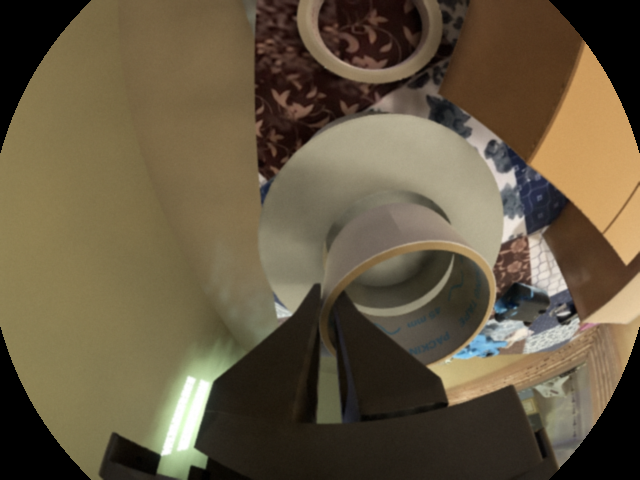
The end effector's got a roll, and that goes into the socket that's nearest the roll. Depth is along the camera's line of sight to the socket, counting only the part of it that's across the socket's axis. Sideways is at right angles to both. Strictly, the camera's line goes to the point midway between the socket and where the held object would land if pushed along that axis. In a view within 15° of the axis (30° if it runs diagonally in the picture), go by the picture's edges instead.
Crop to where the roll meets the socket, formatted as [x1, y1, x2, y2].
[250, 130, 470, 350]
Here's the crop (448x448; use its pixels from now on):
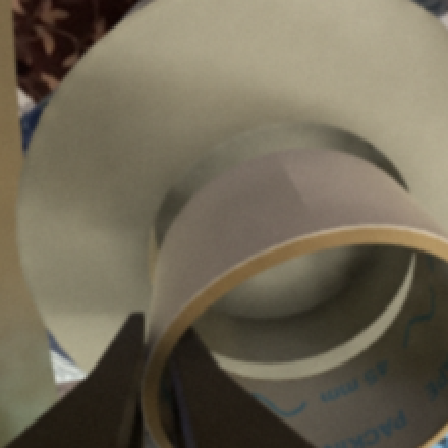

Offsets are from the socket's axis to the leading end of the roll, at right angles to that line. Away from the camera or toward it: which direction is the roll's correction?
Toward the camera.

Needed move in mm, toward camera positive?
4.2 mm

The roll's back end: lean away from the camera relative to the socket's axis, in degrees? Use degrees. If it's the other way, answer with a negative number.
-1

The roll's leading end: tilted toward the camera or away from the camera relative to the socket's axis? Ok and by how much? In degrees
1° away

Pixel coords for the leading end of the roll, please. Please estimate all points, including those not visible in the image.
(296, 286)

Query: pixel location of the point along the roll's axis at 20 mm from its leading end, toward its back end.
(310, 328)

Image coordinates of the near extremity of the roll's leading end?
(248, 159)

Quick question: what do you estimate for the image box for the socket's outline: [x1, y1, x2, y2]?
[148, 123, 416, 363]

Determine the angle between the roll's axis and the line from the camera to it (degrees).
36

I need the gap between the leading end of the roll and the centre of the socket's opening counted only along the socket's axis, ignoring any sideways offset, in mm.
7.6

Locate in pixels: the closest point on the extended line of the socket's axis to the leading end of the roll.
(293, 274)

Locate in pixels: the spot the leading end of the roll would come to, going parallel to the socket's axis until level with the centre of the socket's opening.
(291, 272)
